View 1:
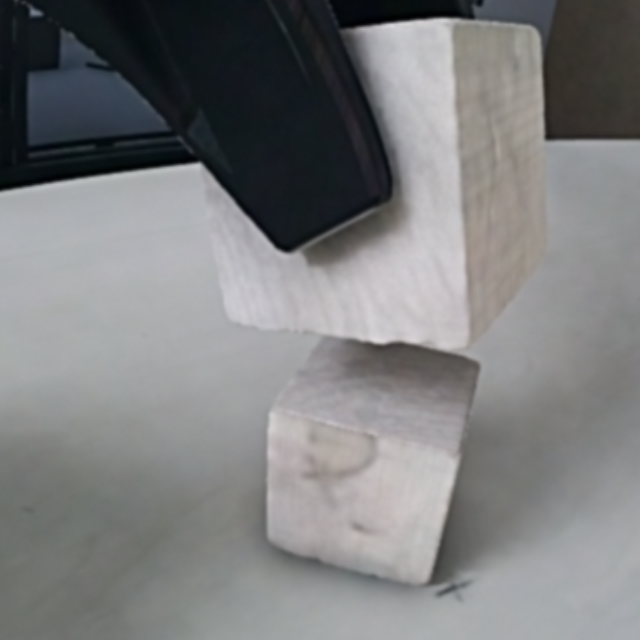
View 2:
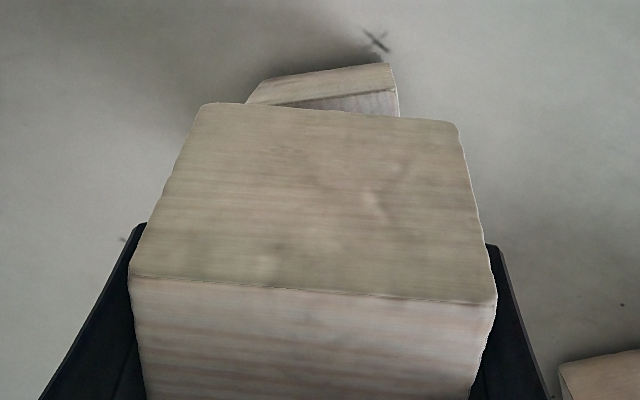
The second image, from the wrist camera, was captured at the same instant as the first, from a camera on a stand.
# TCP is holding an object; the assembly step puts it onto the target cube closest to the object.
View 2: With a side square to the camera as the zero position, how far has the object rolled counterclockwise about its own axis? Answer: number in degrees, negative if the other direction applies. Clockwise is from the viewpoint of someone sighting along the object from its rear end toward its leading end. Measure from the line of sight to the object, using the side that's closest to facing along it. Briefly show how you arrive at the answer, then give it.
Across its leading end, its midline runs from (208, 199) to (437, 218)
Square to the camera, that would run from (208, 197) to (437, 220)
So it's rolled about 1° counterclockwise
Answer: 1
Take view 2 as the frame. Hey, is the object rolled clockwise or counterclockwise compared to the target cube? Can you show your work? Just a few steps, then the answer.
Across its leading end, its midline runs from (208, 199) to (437, 218)
Matched to the target cube, that would run from (212, 219) to (439, 197)
So it's rolled about 13° clockwise
Answer: Clockwise
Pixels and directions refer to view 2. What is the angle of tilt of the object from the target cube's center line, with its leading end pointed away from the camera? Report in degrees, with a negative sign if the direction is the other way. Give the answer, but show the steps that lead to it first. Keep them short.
Leading end at (322, 208)
30 mm back along its center line: (312, 311)
If it were straight, that would be at (313, 274)
The difference has a component of 39.0 px away from the camera
At about 5.02 px/mm, that's 39.0 / 5.02 = 7.8 mm
Its rear end leans asin(7.8 / 30) = 15° that way, so its leading end points toward the camera
Answer: -15
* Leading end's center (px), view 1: (399, 288)
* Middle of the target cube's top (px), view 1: (385, 380)
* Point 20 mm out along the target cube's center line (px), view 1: (398, 296)
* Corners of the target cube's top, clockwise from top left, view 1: (327, 320), (483, 357), (461, 456), (267, 407)
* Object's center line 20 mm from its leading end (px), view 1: (389, 189)
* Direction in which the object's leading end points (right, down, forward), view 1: [0.06, 0.92, 0.39]
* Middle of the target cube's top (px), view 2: (328, 174)
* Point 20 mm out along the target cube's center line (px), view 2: (323, 204)
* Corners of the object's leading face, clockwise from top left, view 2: (202, 98), (458, 119), (420, 298), (213, 280)
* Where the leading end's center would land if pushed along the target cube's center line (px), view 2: (327, 175)
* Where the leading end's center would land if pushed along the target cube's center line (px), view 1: (384, 379)
